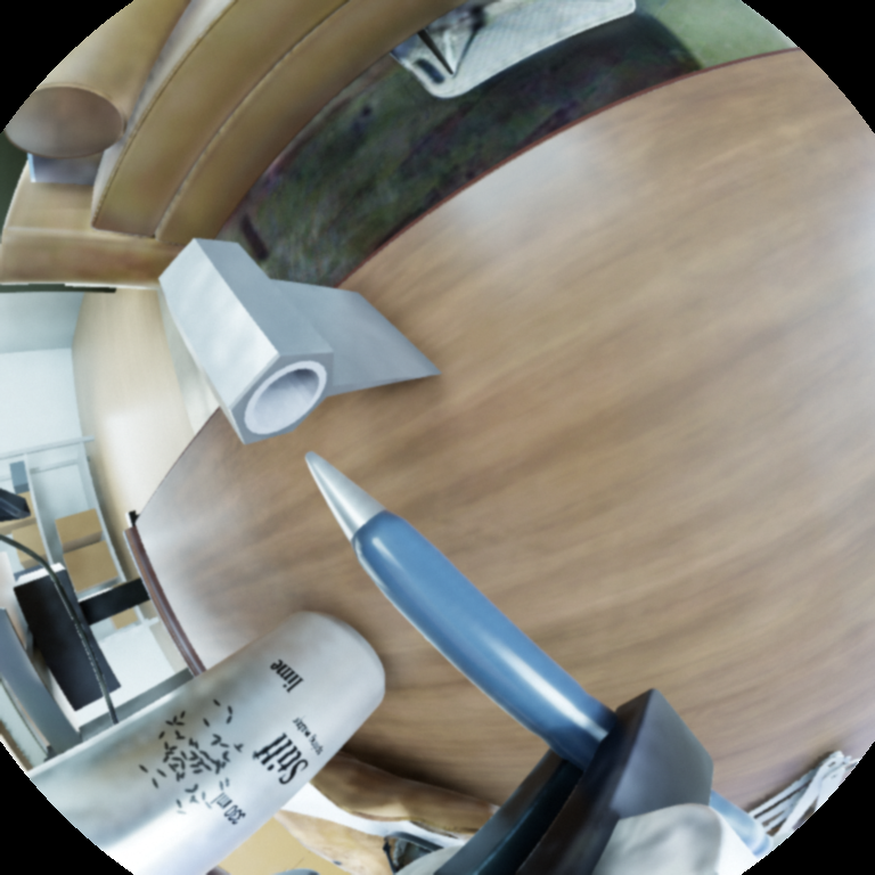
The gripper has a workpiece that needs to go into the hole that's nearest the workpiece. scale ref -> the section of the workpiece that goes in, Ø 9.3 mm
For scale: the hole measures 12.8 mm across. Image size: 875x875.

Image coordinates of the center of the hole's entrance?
(286, 399)
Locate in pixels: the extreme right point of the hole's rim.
(318, 375)
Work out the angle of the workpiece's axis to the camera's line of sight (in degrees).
63.2°
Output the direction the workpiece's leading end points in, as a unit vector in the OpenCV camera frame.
[-0.69, -0.68, 0.26]
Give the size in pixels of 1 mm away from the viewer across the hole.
3.2
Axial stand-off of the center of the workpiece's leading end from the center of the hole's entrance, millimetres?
9.4 mm
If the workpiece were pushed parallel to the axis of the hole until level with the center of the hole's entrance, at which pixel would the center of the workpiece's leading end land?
(275, 410)
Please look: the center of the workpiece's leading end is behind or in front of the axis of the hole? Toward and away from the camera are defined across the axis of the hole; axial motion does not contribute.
behind
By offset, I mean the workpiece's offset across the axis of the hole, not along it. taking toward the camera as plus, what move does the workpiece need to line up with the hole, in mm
+0.7 mm
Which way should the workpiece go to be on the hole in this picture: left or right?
right
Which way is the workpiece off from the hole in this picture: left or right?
left
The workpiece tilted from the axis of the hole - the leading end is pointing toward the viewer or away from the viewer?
away
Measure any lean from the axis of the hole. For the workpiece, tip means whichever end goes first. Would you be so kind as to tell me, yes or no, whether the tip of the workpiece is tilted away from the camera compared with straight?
Yes
